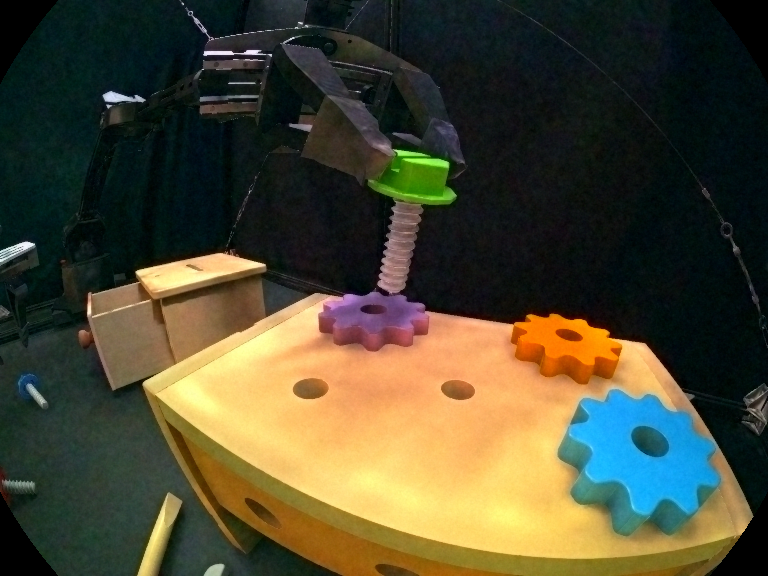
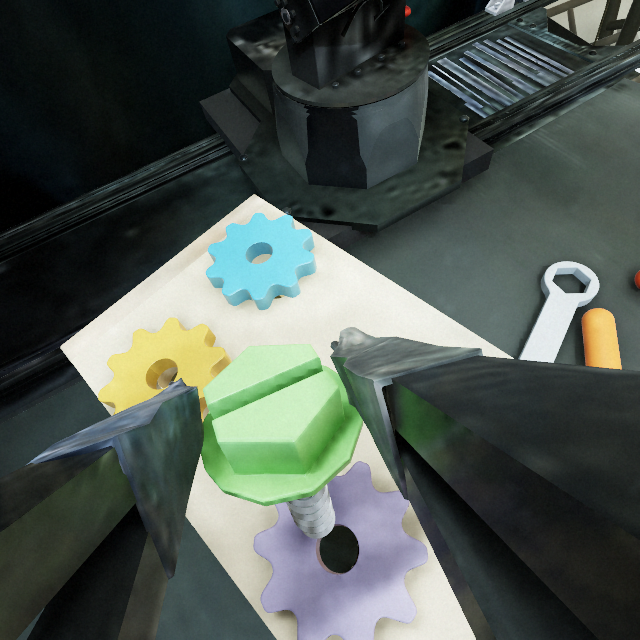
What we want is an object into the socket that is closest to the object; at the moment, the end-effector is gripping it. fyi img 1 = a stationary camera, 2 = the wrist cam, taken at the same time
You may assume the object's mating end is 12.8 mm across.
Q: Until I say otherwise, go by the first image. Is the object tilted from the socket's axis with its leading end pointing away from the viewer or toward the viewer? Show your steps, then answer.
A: If it were straight, the object would be seen about 73° from end-on
It's seen about 56° from end-on
Its rear end leans 73 - 56 = 17° toward the viewer, so its leading end points away from the viewer
Answer: Away
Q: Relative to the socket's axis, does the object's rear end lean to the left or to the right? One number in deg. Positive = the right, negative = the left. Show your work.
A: Leading end at (389, 287)
50 mm back along its center line: (411, 180)
If it were straight, that would be at (392, 175)
The difference has a component of 16.8 px to the right
At about 2.47 px/mm, that's 16.8 / 2.47 = 6.8 mm
Its rear end leans asin(6.8 / 50) = 8° that way, so its leading end points to the left
Answer: 8
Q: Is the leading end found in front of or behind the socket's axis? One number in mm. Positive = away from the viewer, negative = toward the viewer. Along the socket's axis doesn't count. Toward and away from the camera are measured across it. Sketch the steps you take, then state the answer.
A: Leading end at (389, 287), socket at (374, 308)
Gap along the axis ≈ 12.8 mm
Pushed straight in, it lands at (388, 313)
Its miss has a component of 4.0 px toward the viewer
Scale that way ≈ 0.77 px/mm
Offset = 4.0 / 0.77 = 5.2 mm
Answer: -5.2
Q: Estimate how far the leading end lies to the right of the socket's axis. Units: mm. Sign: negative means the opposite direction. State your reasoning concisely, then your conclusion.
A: Leading end at (389, 287), socket at (374, 308)
Gap along the axis ≈ 12.8 mm
Pushed straight in, it lands at (388, 313)
Its miss has a component of 14.3 px to the right
Scale that way ≈ 2.09 px/mm
Offset = 14.3 / 2.09 = 6.8 mm
Answer: 6.8
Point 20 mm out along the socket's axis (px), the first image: (374, 268)
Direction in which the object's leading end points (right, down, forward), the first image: [-0.16, 0.81, 0.56]
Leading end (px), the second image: (317, 519)
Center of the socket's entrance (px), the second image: (337, 548)
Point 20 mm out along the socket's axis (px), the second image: (329, 548)
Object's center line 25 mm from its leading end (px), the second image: (302, 476)
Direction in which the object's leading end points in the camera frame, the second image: [0.14, 0.75, 0.64]
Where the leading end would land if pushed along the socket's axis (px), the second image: (322, 521)
